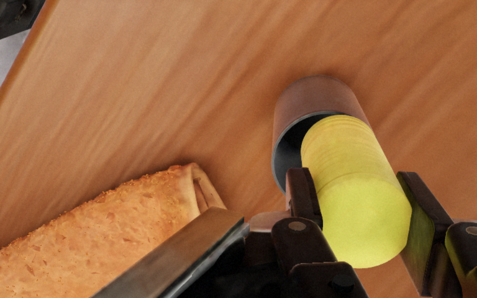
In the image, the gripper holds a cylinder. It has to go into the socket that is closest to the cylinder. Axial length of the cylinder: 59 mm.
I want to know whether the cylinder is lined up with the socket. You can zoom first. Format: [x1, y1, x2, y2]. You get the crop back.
[200, 20, 410, 230]
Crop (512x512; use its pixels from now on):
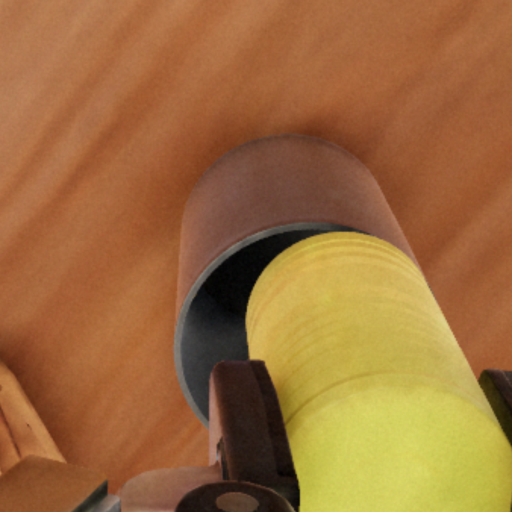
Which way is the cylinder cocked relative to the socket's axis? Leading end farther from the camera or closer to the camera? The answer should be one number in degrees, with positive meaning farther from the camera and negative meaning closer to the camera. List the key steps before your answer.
Leading end at (338, 319)
50 mm back along its center line: (382, 463)
If it were straight, that would be at (379, 468)
The difference has a component of 3.7 px closer to the camera
At about 7.12 px/mm, that's 3.7 / 7.12 = 0.5 mm
Its rear end leans asin(0.5 / 50) = 1° that way, so its leading end points farther from the camera
Answer: 1
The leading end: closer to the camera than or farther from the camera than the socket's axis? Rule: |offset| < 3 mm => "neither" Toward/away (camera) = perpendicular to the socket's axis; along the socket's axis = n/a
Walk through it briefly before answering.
Leading end at (338, 319), socket at (307, 350)
Gap along the axis ≈ 1.6 mm
Pushed straight in, it lands at (337, 315)
Its miss has a component of 27.4 px closer to the camera
Scale that way ≈ 5.67 px/mm
Offset = 27.4 / 5.67 = 4.8 mm
Answer: closer
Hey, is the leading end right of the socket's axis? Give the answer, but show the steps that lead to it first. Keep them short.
Leading end at (338, 319), socket at (307, 350)
Gap along the axis ≈ 1.6 mm
Pushed straight in, it lands at (337, 315)
Its miss has a component of 37.1 px right
Scale that way ≈ 6.24 px/mm
Offset = 37.1 / 6.24 = 5.9 mm
Answer: yes
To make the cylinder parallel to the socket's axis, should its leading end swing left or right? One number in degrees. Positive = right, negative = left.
1
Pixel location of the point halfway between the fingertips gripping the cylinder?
(364, 432)
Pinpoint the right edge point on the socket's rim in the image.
(435, 321)
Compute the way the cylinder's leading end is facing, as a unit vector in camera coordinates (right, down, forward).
[0.07, -0.36, 0.93]
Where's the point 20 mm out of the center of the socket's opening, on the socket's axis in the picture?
(318, 402)
